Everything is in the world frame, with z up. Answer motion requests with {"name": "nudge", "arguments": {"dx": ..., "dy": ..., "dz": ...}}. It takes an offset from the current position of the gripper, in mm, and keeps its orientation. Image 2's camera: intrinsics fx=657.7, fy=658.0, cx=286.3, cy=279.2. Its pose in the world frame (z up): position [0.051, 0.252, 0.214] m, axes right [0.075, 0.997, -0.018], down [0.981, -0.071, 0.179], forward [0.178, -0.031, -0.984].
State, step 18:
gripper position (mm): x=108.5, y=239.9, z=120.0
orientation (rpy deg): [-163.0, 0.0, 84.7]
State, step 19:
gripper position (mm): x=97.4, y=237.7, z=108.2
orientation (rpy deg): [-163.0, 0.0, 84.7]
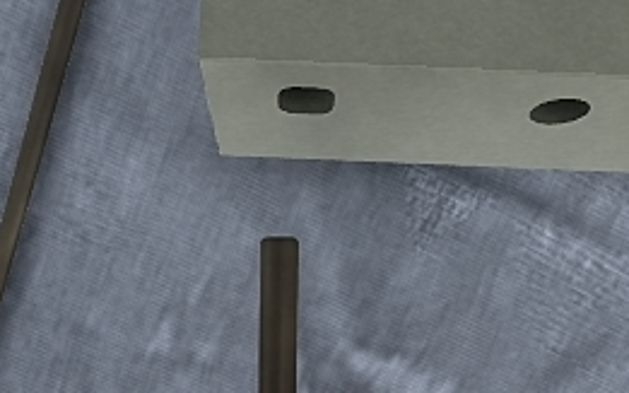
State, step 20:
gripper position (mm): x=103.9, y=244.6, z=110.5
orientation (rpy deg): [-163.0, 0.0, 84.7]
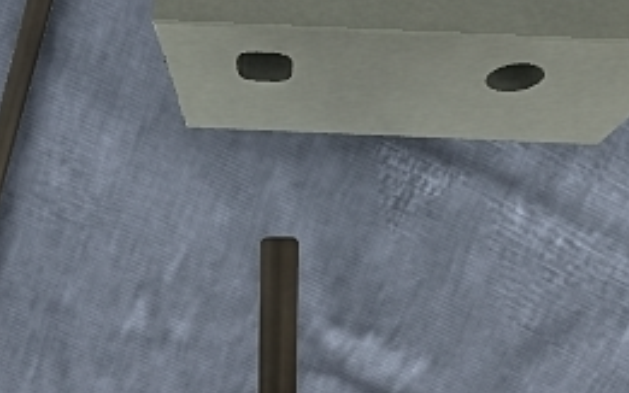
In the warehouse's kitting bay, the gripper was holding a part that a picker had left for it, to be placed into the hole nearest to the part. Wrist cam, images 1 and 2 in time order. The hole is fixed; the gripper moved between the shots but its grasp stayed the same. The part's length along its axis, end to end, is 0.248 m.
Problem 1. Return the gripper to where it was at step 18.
{"name": "nudge", "arguments": {"dx": 4.6, "dy": -4.7, "dz": 9.5}}

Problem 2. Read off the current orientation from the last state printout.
[-163.0, 0.0, 84.7]

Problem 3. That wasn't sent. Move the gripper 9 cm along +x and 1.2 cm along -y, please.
{"name": "nudge", "arguments": {"dx": 90.0, "dy": -12.0, "dz": 0.0}}
